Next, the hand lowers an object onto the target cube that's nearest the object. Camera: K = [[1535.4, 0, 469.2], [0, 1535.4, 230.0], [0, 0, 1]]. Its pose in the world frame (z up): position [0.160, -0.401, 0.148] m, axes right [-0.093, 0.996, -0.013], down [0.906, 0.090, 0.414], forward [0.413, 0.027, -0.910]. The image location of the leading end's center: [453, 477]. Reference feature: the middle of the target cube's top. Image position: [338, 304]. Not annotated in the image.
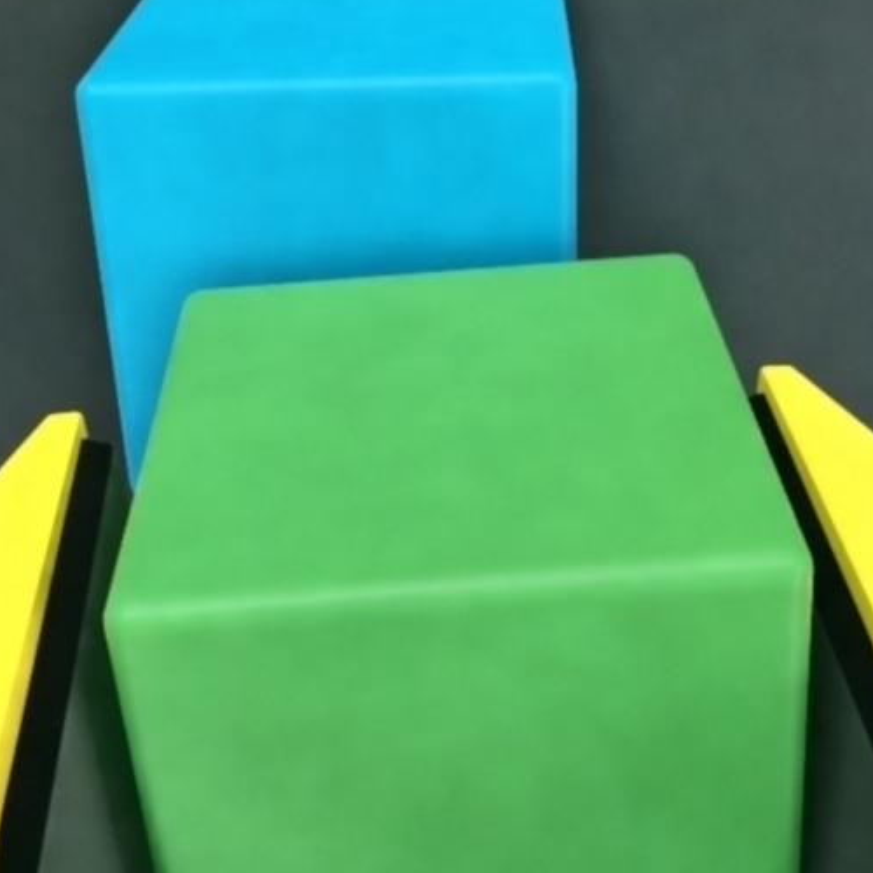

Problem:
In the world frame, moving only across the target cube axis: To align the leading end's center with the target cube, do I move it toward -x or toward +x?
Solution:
-x
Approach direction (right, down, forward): [0.01, -0.41, 0.91]
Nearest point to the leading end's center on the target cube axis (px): [331, 337]
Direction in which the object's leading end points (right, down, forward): [-0.05, -0.43, 0.90]

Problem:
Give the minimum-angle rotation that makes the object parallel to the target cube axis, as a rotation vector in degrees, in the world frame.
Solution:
[4, 0, 0]
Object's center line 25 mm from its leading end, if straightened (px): [442, 768]

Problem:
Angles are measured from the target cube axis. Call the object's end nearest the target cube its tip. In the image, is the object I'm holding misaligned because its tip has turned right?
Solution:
No

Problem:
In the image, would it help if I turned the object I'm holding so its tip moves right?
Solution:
Yes
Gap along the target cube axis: 4.4 mm

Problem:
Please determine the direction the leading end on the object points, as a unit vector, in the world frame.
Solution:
[-0.01, -0.06, -1.00]

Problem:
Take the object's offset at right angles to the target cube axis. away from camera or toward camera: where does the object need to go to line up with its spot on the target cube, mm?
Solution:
toward camera, 9.0 mm

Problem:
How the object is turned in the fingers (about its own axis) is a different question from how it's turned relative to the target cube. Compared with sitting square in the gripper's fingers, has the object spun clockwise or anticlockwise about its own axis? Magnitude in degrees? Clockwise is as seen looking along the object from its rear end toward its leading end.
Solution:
Anticlockwise, 1.3°
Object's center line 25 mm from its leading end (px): [474, 773]
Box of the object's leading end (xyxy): [182, 245, 690, 681]

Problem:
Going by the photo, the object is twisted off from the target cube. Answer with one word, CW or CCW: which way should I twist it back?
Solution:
CW

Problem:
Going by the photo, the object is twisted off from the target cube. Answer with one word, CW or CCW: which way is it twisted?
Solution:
CCW
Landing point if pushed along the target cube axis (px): [455, 440]

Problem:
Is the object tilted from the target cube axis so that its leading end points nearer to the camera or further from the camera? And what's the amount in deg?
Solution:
Nearer, 0.3°

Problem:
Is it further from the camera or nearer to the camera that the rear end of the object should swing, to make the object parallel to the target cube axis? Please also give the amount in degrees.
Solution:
Nearer, 0.3°
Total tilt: 3.7°
